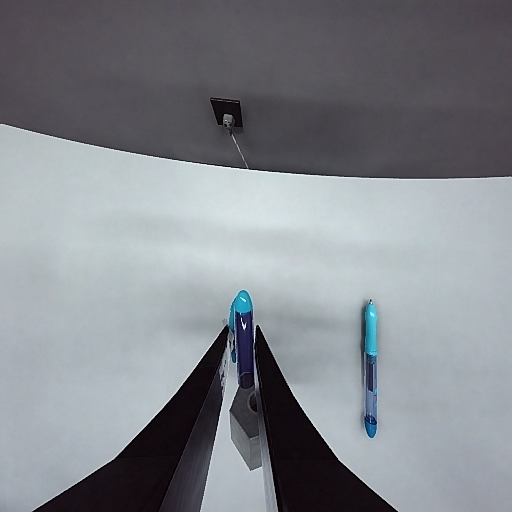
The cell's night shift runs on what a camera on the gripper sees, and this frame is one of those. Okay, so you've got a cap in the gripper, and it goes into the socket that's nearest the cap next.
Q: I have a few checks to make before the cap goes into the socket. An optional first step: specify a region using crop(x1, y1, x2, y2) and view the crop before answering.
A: crop(160, 300, 310, 450)
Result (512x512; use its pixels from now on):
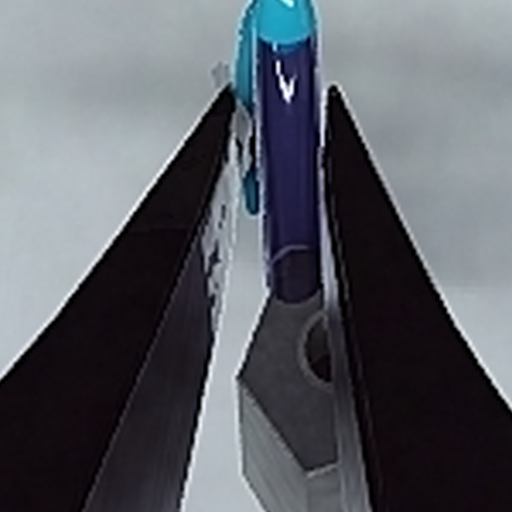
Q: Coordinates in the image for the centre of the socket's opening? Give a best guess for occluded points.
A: (335, 346)
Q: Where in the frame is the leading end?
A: (294, 271)
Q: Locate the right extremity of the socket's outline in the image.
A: (366, 344)
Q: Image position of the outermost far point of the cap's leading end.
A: (295, 241)
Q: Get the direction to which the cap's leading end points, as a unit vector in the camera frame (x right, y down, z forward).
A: [0.01, 0.96, 0.28]
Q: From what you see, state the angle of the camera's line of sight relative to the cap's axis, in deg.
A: 35 degrees
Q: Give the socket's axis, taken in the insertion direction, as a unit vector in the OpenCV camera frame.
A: [0.01, 0.98, 0.21]
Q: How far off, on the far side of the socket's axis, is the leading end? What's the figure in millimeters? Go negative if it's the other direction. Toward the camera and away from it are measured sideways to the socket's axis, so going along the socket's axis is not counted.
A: 0
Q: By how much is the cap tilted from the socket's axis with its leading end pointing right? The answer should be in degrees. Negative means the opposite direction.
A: 0
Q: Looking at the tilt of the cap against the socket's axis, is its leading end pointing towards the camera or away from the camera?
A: Away
